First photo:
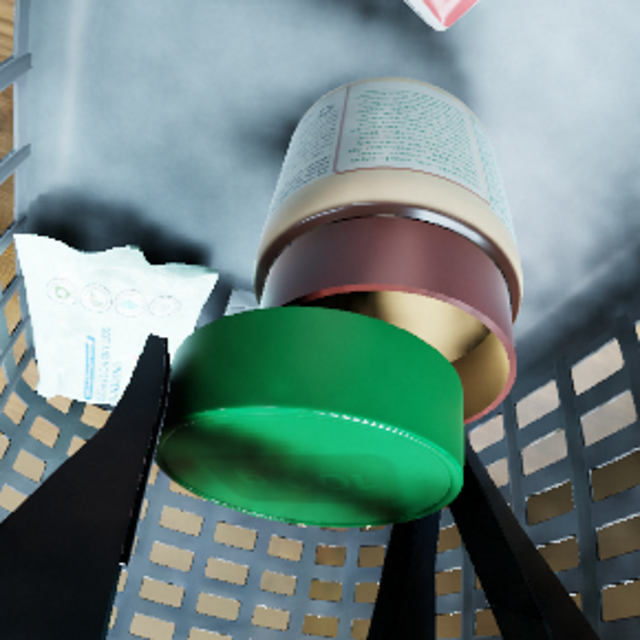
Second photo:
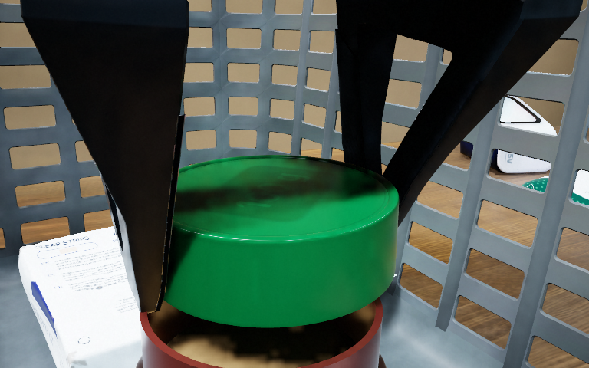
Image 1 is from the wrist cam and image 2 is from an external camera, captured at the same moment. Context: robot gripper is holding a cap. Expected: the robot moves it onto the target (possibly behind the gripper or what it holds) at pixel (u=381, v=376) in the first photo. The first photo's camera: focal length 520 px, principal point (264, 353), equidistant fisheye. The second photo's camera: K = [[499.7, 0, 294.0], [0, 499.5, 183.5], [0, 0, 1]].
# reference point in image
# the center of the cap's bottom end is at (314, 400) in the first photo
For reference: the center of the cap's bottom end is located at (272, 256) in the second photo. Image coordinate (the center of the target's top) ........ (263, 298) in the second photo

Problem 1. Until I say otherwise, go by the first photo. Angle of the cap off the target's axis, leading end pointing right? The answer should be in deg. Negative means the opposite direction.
-2

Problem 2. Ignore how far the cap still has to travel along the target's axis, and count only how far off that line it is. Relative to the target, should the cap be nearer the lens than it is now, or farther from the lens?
Nearer

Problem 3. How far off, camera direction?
8 mm too far from the camera.

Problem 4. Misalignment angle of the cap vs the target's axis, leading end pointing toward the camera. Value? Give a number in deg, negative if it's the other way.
0

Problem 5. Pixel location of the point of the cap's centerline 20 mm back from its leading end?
(304, 482)

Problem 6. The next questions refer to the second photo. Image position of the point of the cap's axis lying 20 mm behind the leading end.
(272, 188)

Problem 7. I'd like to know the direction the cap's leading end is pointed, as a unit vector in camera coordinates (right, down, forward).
[-0.01, 0.95, 0.32]

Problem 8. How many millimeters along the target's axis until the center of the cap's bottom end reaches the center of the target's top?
4 mm

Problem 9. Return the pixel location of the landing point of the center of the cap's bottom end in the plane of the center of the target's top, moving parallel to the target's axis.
(272, 268)

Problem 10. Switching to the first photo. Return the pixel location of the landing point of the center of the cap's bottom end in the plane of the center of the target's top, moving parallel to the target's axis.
(316, 386)
